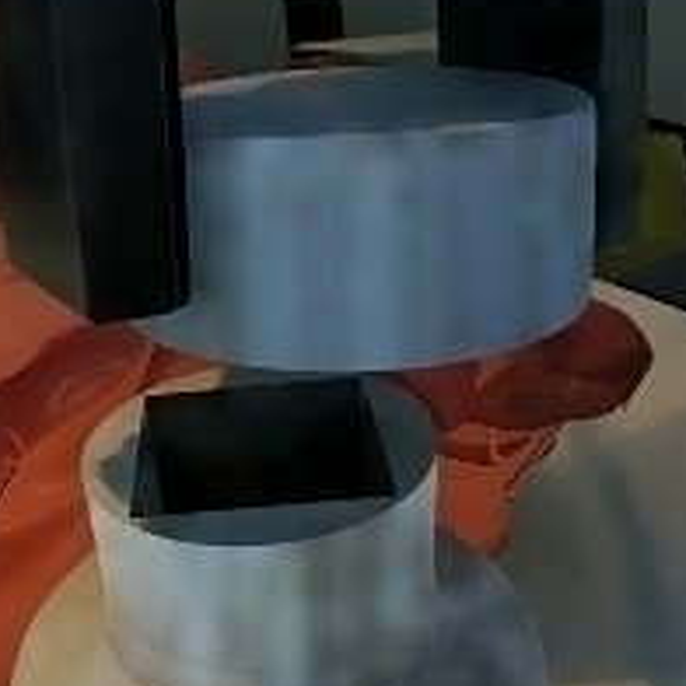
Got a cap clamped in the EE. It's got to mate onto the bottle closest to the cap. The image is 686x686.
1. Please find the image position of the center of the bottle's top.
(257, 439)
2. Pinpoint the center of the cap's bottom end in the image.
(355, 274)
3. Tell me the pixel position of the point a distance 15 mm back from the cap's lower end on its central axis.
(342, 98)
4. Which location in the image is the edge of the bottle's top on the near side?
(252, 547)
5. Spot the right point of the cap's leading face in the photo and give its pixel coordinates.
(580, 267)
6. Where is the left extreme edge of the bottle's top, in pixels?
(82, 450)
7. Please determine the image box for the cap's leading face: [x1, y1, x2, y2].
[122, 214, 591, 371]
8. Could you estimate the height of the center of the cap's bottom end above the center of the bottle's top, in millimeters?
12.8 mm
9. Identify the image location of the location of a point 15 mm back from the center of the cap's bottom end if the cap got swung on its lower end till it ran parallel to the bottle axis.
(344, 99)
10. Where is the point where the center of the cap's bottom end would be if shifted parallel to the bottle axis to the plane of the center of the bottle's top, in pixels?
(360, 408)
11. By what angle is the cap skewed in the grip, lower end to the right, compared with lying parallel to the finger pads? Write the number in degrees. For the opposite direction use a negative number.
5.8
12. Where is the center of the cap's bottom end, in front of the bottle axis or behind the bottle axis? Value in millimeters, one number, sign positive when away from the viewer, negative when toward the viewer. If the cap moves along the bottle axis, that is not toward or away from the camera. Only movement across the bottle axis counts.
4.8
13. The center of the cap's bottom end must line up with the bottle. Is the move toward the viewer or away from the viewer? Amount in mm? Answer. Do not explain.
toward, 4.8 mm
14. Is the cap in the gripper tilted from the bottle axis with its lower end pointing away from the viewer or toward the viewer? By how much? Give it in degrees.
toward, 1.4°
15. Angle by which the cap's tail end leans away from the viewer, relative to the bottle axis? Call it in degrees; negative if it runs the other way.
1.4
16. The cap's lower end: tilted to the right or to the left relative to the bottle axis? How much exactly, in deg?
right, 0.3°
